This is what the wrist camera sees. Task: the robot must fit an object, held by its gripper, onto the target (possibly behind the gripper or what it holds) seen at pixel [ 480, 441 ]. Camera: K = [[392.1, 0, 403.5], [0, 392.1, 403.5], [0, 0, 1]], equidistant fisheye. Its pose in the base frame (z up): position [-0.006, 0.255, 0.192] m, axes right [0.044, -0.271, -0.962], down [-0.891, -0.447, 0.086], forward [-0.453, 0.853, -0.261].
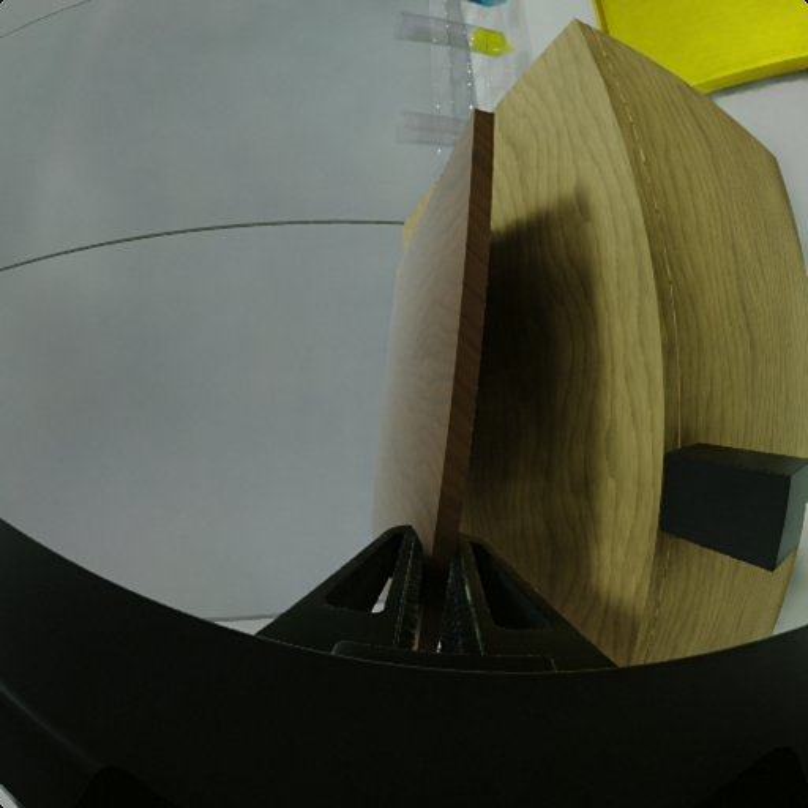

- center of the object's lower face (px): (411, 410)
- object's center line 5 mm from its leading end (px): (398, 409)
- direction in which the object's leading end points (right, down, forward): [0.99, 0.10, 0.14]
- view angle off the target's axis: 64°
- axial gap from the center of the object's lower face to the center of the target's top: 28 mm
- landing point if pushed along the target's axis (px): (477, 404)

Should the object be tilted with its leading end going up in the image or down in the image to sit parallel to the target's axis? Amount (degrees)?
up, 11°

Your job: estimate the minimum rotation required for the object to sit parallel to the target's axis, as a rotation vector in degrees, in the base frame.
[11, -6, 0]

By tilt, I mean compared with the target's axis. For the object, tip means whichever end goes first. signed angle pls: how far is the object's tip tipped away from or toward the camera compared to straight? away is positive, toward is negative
-6°

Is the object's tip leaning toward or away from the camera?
It's leaning toward the camera.

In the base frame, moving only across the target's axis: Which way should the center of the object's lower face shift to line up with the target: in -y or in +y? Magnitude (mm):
-y, 7 mm

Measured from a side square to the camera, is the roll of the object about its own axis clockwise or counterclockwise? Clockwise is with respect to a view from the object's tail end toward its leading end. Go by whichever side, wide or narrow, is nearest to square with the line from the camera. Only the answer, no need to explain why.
clockwise
